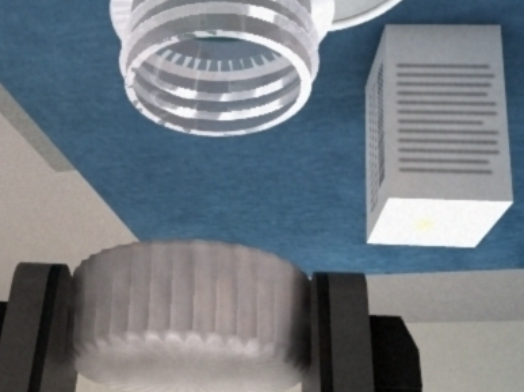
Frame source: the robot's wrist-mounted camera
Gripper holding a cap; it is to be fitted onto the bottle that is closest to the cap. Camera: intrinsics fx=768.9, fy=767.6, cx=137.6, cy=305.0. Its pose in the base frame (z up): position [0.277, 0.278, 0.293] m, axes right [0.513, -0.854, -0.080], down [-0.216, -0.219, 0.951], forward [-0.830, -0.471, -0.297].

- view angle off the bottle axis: 57 degrees
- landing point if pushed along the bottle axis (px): (202, 97)
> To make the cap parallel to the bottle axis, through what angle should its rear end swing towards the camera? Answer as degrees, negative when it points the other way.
-1
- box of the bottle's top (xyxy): [125, 31, 310, 137]
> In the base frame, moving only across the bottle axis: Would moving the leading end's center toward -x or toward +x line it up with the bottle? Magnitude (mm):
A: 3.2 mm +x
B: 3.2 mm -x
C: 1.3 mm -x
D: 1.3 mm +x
A
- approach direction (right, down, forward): [0.08, -0.95, 0.30]
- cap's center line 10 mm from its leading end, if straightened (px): (187, 349)
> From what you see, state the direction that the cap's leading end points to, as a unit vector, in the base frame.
[-0.03, 0.00, -1.00]
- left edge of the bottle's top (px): (123, 86)
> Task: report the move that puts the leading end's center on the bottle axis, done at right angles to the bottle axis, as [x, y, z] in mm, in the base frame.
[3.2, -0.4, 0.0]
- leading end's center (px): (191, 286)
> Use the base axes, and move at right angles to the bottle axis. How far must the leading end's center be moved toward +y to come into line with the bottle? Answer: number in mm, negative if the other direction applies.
-0.4
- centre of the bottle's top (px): (216, 89)
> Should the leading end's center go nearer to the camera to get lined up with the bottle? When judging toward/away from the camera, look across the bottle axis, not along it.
yes
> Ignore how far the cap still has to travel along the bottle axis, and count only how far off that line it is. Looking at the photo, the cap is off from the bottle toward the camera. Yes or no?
No
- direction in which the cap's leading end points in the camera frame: [0.07, -0.94, 0.32]
